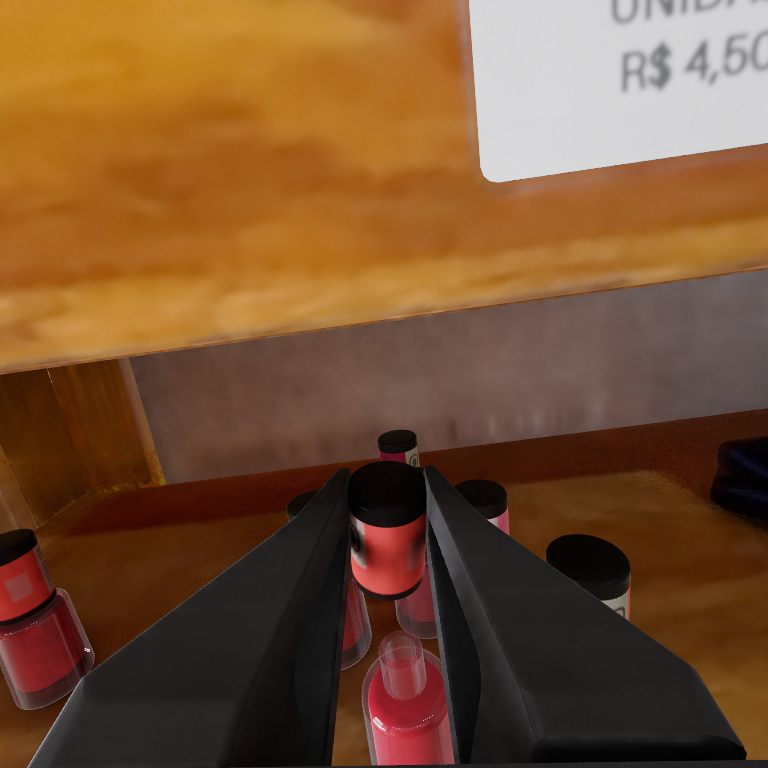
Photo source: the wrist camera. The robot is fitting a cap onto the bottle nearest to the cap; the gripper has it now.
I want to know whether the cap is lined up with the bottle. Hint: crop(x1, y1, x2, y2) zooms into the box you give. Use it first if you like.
crop(230, 350, 570, 690)
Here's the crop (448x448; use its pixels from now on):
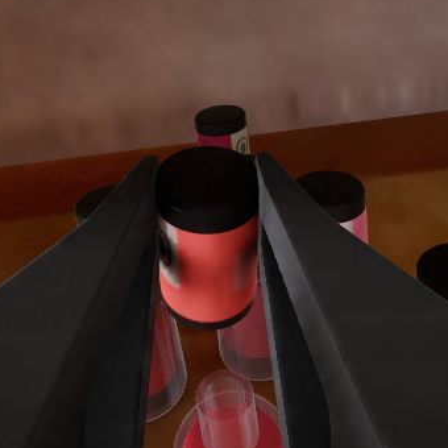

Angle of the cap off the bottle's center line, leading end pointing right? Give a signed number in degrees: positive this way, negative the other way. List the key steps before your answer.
Leading end at (208, 288)
30 mm back along its center line: (207, 181)
If it were straight, that would be at (190, 169)
The difference has a component of 14.6 px right
At about 4.78 px/mm, that's 14.6 / 4.78 = 3.1 mm
Its rear end leans asin(3.1 / 30) = 6° that way, so its leading end points left
=> -6

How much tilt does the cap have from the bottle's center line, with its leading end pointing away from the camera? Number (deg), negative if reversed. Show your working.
Leading end at (208, 288)
30 mm back along its center line: (207, 181)
If it were straight, that would be at (190, 169)
The difference has a component of 12.1 px toward the camera
At about 2.3 px/mm, that's 12.1 / 2.3 = 5.3 mm
Its rear end leans asin(5.3 / 30) = 10° that way, so its leading end points away from the camera
=> +10

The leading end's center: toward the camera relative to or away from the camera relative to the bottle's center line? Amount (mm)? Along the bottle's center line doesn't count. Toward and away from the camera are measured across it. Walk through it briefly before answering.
Leading end at (208, 288), bottle at (224, 393)
Gap along the axis ≈ 21.9 mm
Pushed straight on, it lands at (220, 365)
Its miss has a component of 27.9 px away from the camera
Scale that way ≈ 3.7 px/mm
Offset = 27.9 / 3.7 = 7.5 mm
=> away, 7.5 mm
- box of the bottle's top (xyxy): [195, 369, 253, 420]
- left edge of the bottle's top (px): (195, 399)
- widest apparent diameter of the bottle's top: 59 px
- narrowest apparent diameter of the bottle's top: 51 px
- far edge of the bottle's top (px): (220, 369)
